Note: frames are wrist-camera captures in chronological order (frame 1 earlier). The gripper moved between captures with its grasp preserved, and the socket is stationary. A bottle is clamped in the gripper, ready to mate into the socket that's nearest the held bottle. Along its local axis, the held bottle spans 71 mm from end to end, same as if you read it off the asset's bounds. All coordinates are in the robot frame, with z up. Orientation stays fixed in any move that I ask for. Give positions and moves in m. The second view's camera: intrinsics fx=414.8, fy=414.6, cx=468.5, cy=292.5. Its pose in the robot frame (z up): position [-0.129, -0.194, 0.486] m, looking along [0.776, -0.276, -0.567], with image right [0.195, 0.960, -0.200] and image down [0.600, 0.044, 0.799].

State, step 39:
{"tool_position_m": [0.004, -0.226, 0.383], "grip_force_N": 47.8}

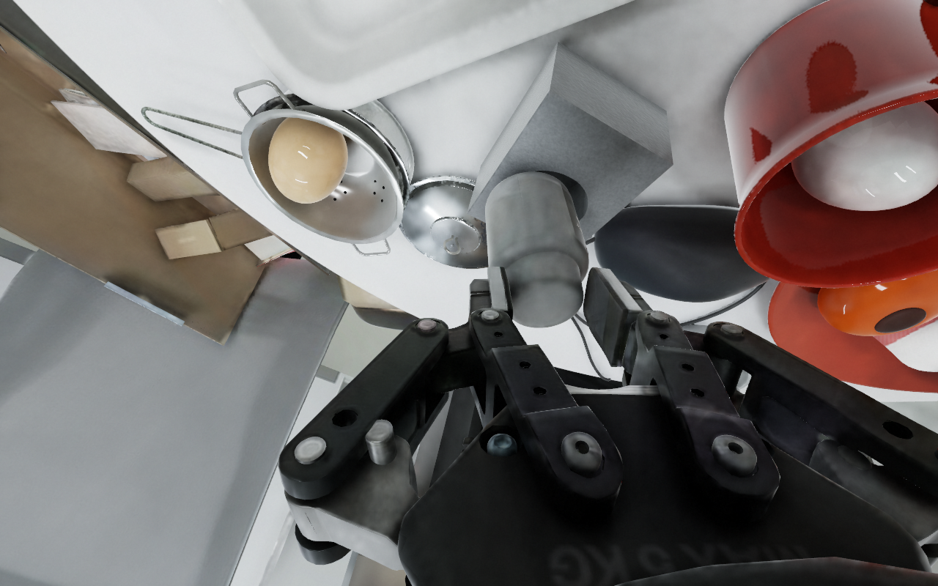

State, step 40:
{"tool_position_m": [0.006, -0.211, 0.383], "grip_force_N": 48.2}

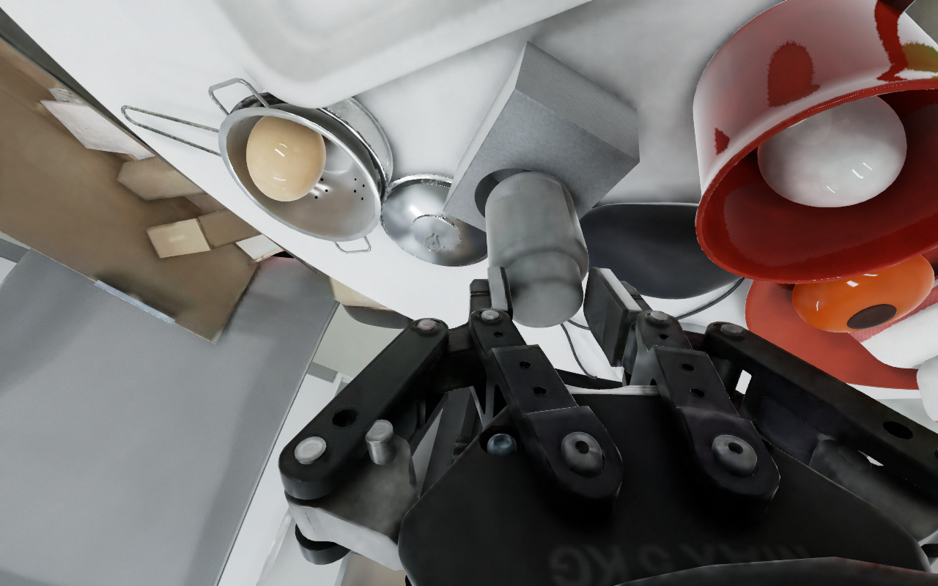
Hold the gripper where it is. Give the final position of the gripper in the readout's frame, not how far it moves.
[0.006, -0.211, 0.383]
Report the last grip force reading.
48.2 N
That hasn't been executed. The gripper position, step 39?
[0.004, -0.226, 0.383]
